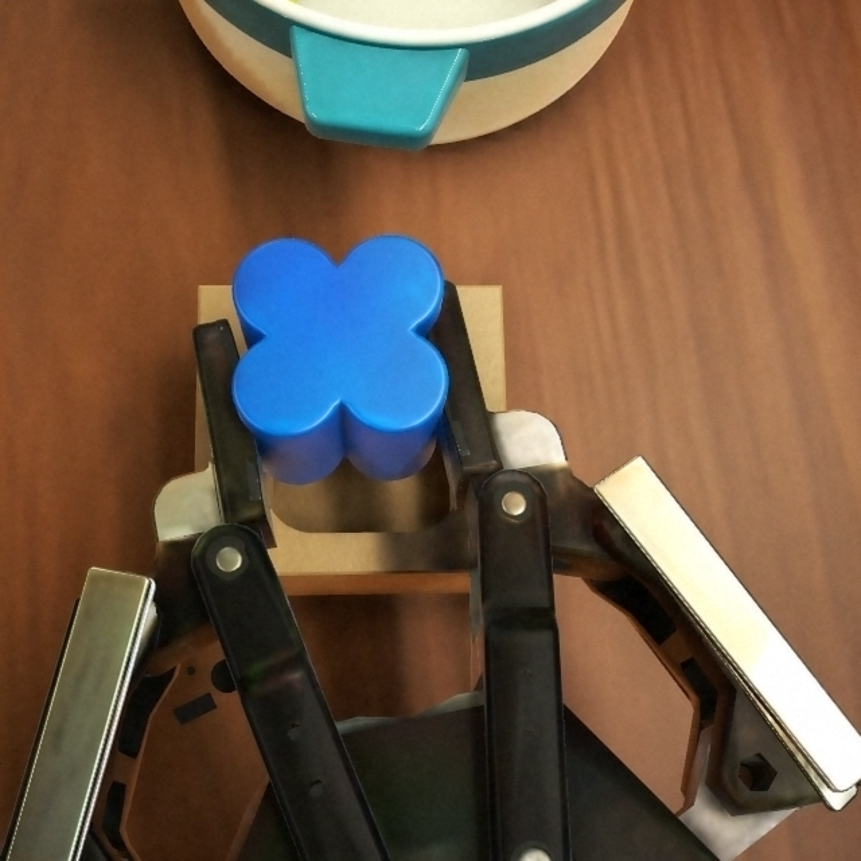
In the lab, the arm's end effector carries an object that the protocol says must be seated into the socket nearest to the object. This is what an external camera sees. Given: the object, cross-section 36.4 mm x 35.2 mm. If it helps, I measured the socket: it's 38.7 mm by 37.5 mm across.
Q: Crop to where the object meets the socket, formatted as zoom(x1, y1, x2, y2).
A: zoom(60, 200, 560, 700)
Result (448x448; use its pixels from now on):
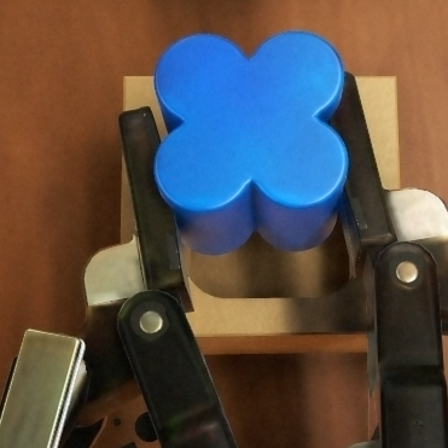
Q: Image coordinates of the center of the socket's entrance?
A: x=271, y=214
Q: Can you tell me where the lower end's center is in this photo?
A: x=254, y=176
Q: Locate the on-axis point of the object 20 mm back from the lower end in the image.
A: x=252, y=150
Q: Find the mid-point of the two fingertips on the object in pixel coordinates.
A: x=237, y=108
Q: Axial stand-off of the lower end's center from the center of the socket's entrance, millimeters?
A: Unclear when looking along the axis: roughly 0 to 11 mm. A side view would settle it.
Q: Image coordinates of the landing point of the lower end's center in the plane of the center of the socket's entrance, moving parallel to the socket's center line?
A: x=254, y=181
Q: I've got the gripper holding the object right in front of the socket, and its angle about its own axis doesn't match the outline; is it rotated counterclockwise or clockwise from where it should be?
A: It's rotated 2° counterclockwise from where it should be.
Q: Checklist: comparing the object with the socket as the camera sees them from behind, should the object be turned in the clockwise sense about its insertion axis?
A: Yes
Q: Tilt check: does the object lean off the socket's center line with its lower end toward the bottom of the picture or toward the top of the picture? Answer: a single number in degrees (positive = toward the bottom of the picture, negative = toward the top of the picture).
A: +1
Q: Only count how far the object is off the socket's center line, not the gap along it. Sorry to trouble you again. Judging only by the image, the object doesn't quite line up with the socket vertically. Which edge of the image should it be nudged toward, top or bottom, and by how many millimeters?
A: Bottom, 7.6 mm
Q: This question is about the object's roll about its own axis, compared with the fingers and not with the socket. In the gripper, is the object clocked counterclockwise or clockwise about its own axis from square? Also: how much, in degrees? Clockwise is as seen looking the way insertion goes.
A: 9° clockwise
